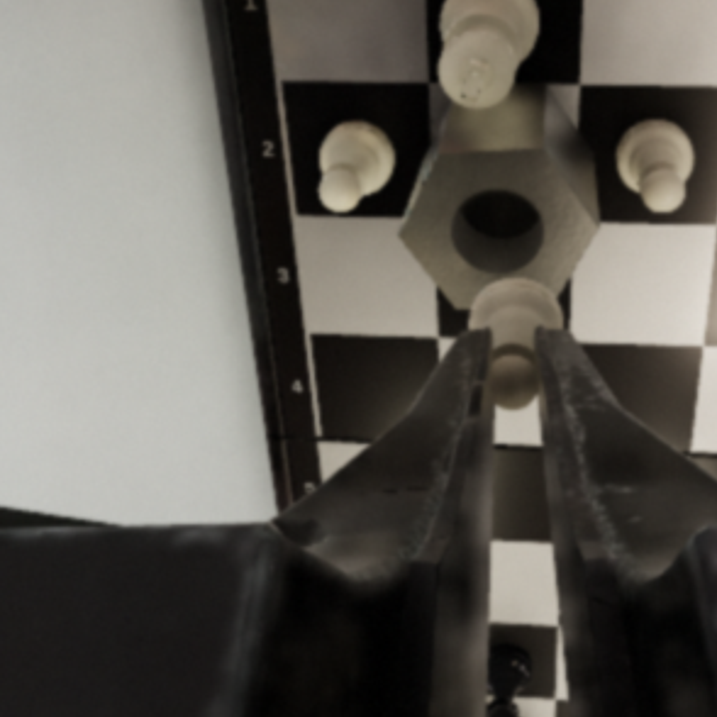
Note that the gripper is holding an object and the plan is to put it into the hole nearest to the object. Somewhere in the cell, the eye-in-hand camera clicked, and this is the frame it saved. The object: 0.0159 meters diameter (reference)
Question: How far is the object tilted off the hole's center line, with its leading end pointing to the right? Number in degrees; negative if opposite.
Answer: 0

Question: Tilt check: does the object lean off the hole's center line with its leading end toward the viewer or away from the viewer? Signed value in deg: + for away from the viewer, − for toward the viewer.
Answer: 1

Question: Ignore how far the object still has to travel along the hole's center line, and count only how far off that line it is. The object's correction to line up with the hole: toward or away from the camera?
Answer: Toward

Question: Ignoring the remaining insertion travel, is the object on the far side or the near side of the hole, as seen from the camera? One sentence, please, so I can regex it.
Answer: It is on the far side.
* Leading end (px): (516, 317)
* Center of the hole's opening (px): (497, 232)
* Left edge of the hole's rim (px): (451, 227)
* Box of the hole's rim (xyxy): [451, 189, 543, 273]
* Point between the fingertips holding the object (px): (510, 324)
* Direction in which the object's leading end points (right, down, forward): [0.07, -0.44, 0.90]
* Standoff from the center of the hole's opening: 13 mm
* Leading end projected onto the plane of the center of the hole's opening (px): (519, 280)
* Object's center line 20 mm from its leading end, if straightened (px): (511, 384)
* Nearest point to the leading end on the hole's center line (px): (492, 266)
